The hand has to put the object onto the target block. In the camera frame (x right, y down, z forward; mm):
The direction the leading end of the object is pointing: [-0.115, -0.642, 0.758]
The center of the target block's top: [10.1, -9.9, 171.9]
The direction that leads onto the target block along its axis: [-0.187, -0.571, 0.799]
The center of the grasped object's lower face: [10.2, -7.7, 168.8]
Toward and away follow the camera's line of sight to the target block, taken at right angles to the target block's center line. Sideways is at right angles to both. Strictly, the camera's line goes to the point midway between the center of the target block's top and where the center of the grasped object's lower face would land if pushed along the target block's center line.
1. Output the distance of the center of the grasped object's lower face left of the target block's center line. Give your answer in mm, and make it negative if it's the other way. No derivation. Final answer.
0.6
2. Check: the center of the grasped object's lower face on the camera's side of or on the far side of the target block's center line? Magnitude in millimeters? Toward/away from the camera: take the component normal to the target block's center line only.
0.3 mm to the camera's side
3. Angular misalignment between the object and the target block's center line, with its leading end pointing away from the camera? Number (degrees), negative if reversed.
-3
